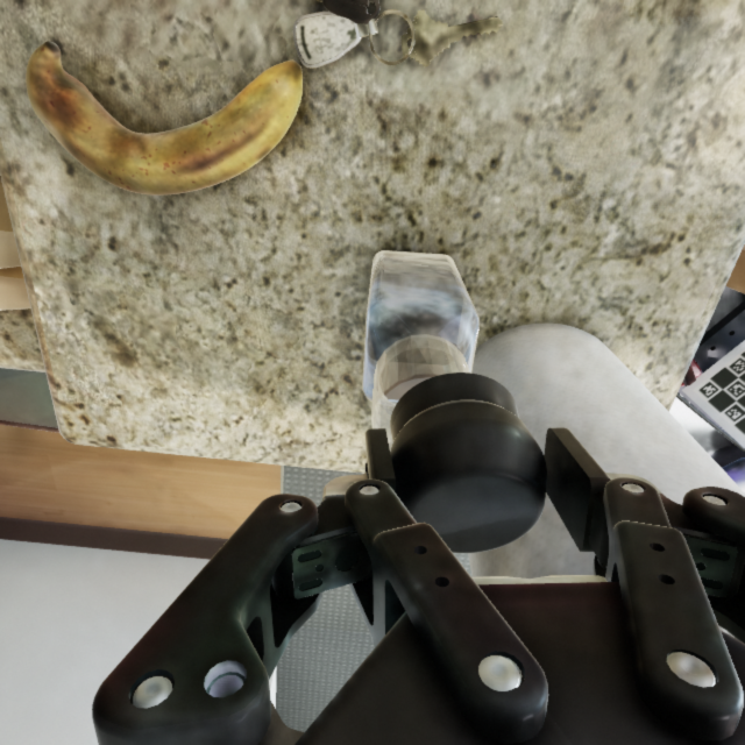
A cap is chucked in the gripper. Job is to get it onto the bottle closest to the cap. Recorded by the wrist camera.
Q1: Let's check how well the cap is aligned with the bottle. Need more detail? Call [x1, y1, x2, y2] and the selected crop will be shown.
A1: [330, 260, 630, 560]
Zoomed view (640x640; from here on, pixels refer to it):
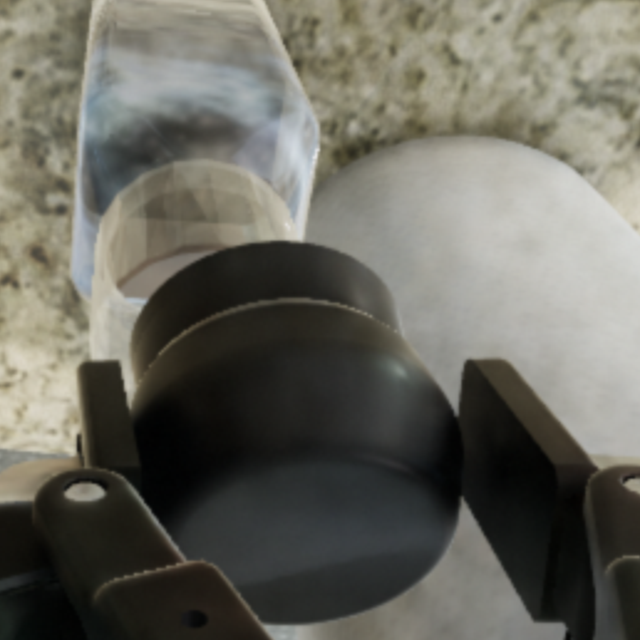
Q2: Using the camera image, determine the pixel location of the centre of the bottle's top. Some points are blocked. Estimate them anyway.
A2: (208, 353)
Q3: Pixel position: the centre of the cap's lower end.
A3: (263, 345)
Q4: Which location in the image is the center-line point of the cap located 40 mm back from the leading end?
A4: (303, 534)
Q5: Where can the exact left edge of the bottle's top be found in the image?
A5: (94, 370)
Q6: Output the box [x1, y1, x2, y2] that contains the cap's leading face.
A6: [130, 240, 399, 435]
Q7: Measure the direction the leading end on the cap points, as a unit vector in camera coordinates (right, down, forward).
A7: [-0.02, -0.62, 0.79]
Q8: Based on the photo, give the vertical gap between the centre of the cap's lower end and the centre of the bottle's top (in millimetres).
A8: 6.3 mm
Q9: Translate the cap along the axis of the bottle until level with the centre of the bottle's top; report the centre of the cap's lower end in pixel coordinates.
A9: (259, 326)
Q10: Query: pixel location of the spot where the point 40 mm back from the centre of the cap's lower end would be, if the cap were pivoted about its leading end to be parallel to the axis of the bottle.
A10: (296, 498)
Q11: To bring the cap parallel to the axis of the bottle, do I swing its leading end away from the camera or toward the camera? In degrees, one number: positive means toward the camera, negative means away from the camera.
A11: -11
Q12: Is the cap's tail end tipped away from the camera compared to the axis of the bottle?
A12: Yes
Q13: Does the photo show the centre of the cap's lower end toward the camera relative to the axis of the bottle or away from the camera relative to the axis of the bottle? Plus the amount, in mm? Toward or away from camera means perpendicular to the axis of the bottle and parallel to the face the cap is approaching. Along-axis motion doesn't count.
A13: Toward, 4.1 mm
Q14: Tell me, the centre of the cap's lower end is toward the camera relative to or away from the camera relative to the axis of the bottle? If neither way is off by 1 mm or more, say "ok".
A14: Toward
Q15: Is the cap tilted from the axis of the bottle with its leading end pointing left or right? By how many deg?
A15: 0°
